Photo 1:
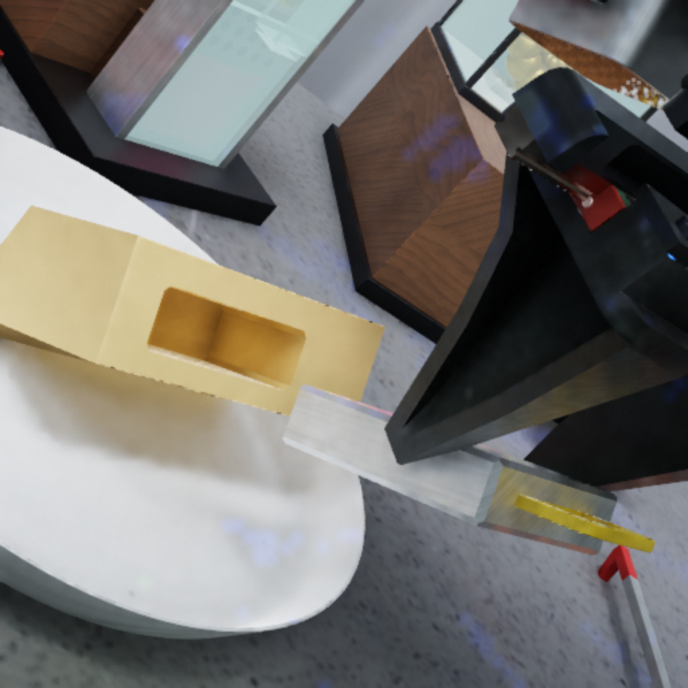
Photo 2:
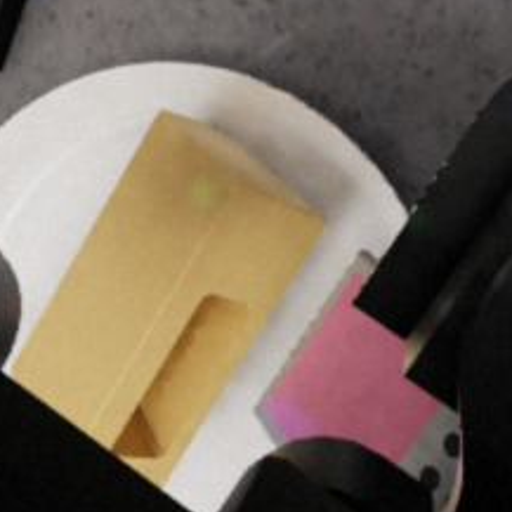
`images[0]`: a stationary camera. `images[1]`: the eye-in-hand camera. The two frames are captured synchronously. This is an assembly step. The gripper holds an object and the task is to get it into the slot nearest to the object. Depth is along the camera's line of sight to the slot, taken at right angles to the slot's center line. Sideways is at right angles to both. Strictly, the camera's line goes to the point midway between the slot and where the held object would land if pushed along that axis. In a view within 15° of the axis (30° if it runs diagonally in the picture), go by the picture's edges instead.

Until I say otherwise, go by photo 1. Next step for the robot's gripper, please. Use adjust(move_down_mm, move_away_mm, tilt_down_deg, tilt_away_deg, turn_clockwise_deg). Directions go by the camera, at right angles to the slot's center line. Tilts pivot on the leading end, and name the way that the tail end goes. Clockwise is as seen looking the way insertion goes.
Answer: adjust(-11.2, -32.9, 0, 1, -1)
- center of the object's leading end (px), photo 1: [353, 430]
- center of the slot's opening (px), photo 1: [230, 340]
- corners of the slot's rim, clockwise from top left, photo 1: [166, 283], [308, 332], [288, 392], [144, 350]
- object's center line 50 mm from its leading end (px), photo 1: [490, 485]
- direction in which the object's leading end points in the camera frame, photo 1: [-0.66, -0.22, 0.72]
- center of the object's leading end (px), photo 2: [322, 335]
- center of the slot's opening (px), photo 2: [182, 379]
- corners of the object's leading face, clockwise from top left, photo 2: [358, 244], [396, 262], [290, 418], [246, 411]
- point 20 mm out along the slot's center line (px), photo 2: [214, 431]
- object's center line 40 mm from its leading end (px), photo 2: [425, 451]
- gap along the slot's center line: 21.9 mm
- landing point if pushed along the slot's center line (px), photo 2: [279, 289]
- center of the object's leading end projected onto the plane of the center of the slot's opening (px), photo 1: [300, 410]
